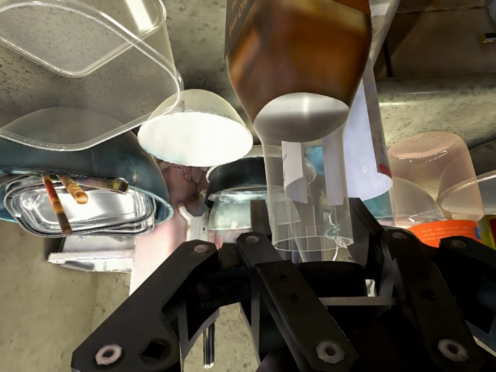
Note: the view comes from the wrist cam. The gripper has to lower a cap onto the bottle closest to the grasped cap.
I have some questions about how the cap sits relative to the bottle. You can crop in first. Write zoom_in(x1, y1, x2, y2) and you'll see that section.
zoom_in(220, 190, 380, 350)
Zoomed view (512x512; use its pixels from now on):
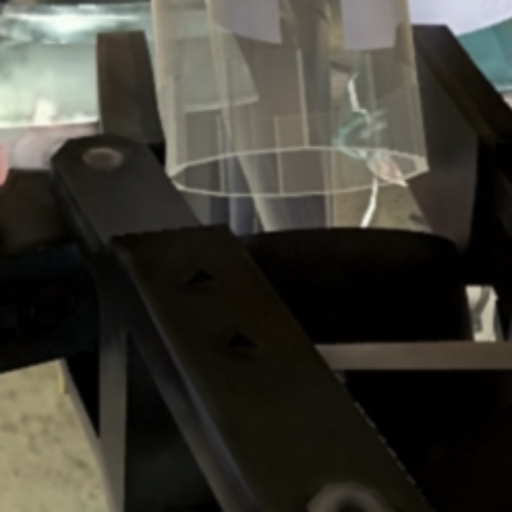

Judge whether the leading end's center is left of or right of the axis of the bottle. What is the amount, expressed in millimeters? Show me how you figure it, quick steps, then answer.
Leading end at (299, 259), bottle at (292, 174)
Gap along the axis ≈ 10.8 mm
Pushed straight on, it lands at (293, 178)
Its miss has a component of 0.2 px right
Scale that way ≈ 7.52 px/mm
Offset = 0.2 / 7.52 = 0.0 mm
Answer: 0.0 mm

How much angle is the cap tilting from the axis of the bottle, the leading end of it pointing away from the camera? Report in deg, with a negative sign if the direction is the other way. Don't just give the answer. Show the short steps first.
If it were straight, the cap would be seen about 84° from end-on
It's seen about 80° from end-on
Its tail end leans 84 - 80 = 4° closer to the camera, so its leading end points farther from the camera
Answer: 4

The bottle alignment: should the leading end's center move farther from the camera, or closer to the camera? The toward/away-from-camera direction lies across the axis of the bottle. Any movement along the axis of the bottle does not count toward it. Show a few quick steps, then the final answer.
Leading end at (299, 259), bottle at (292, 174)
Gap along the axis ≈ 10.8 mm
Pushed straight on, it lands at (293, 178)
Its miss has a component of 4.5 px farther from the camera
Scale that way ≈ 1.33 px/mm
Offset = 4.5 / 1.33 = 3.4 mm
Answer: Closer

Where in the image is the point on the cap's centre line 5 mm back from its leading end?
(303, 298)

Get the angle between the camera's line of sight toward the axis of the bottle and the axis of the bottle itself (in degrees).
80

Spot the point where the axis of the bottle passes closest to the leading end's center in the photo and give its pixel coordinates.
(299, 256)

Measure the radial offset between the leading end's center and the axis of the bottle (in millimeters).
3.4
